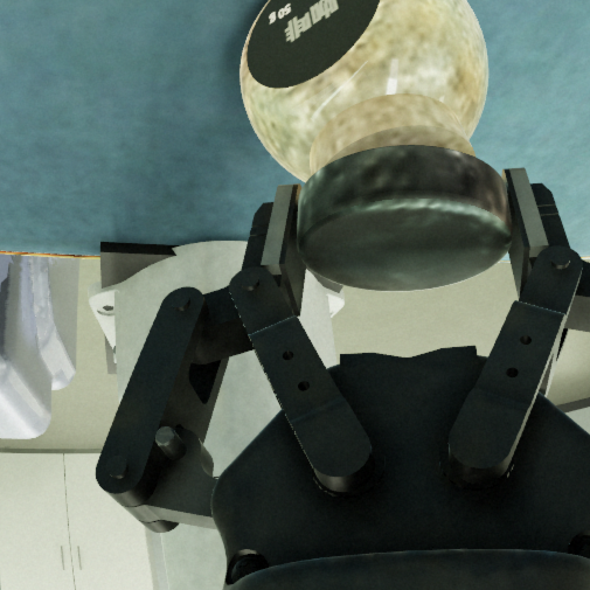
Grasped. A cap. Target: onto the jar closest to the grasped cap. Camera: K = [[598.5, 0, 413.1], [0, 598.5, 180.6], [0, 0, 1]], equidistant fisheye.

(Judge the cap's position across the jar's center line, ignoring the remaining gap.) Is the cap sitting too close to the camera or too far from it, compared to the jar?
Too close
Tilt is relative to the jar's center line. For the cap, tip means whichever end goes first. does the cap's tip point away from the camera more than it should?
no
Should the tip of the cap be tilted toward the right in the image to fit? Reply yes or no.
no
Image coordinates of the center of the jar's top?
(396, 183)
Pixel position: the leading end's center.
(403, 205)
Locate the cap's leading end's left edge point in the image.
(302, 216)
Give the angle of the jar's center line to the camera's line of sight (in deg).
54.4
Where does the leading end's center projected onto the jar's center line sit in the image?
(403, 208)
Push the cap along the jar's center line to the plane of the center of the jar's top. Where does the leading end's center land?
(395, 179)
